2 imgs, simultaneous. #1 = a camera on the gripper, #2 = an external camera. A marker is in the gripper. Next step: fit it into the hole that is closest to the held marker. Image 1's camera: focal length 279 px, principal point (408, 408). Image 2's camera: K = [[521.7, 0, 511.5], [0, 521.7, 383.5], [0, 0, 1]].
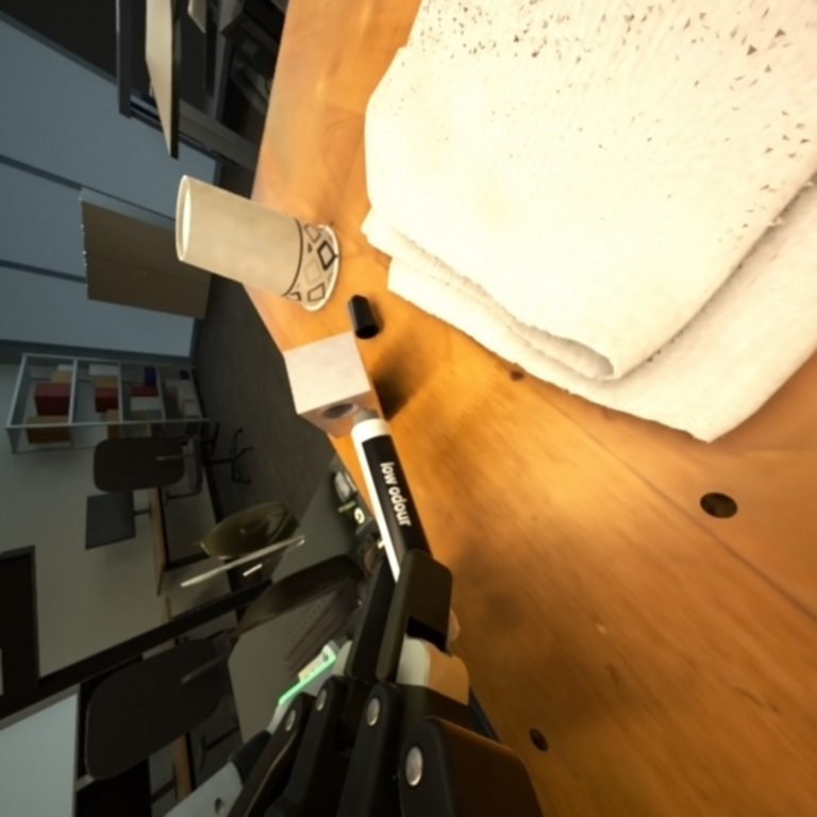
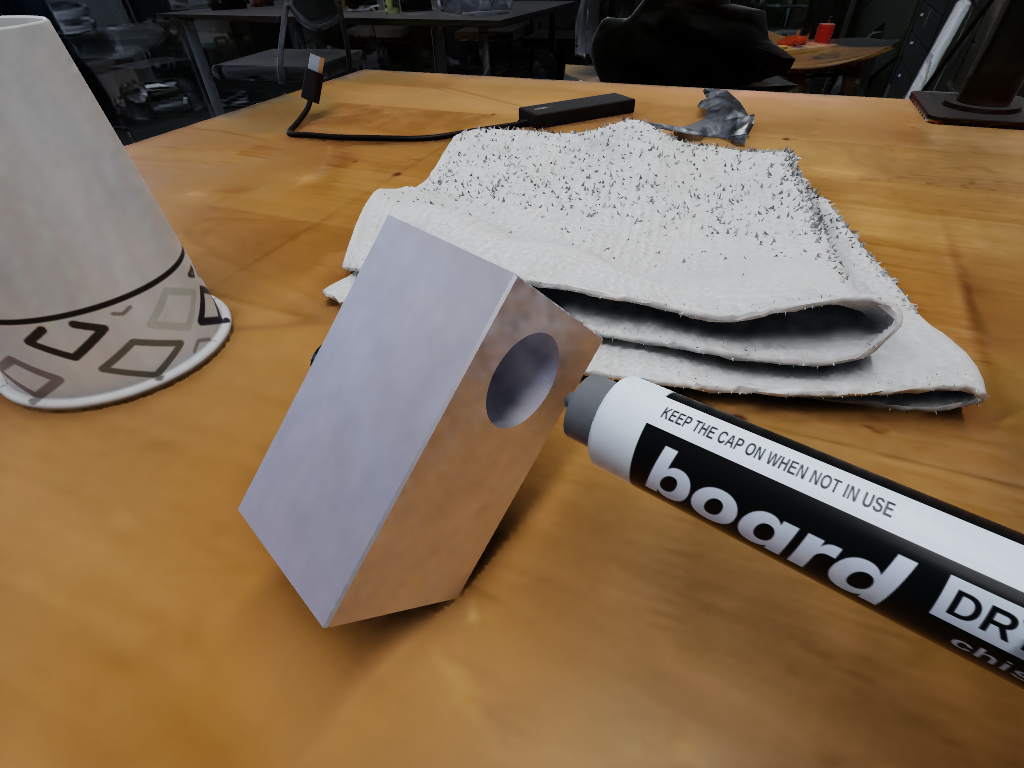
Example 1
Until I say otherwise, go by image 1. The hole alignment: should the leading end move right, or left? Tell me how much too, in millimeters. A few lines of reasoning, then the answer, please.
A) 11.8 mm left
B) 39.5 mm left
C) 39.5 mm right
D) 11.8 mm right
Leading end at (363, 408), hole at (340, 411)
Gap along the axis ≈ 2.6 mm
Pushed straight in, it lands at (361, 403)
Its miss has a component of 23.2 px right
Scale that way ≈ 1.96 px/mm
Offset = 23.2 / 1.96 = 11.8 mm
=> A
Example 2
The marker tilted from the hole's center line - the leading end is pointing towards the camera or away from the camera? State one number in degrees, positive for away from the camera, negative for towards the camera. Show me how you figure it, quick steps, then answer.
If it were straight, the marker would be seen about 71° from end-on
It's seen about 65° from end-on
Its tail end leans 71 - 65 = 6° towards the camera, so its leading end points away from the camera
=> +6
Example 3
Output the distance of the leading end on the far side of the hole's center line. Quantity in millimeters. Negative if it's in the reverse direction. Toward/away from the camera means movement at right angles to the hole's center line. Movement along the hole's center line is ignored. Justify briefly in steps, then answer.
Image 1: leading end at (363, 408), hole at (340, 411)
Image 2: leading end at (565, 397), hole at (524, 381)
Let g be the gap along the axis, d the offset away from image 1's camera, and s the offset to the right in image 1
s ≈ 11.8 mm
In image 1 it looks 1.5 mm out along the axis: 0.94 g + 0.34 d - 0.01 s = 1.5
In image 2 it looks -1.6 mm across the axis (down is positive): 1.0 d + 0.05 s = -1.6
Solving: g = 2.5 mm, d = -2.2 mm
=> -2.2
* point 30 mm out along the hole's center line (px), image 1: (355, 467)
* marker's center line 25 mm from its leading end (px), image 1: (377, 452)
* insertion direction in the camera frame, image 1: [-0.32, -0.90, 0.28]
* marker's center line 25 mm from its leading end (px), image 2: (685, 453)
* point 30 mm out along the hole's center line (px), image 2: (669, 471)
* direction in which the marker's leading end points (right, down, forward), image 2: [-0.76, -0.37, 0.54]
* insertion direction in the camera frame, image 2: [-0.71, -0.45, 0.55]
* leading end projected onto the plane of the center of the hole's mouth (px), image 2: (555, 391)
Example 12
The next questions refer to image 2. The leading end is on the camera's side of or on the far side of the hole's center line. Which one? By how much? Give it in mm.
11.9 mm to the far side
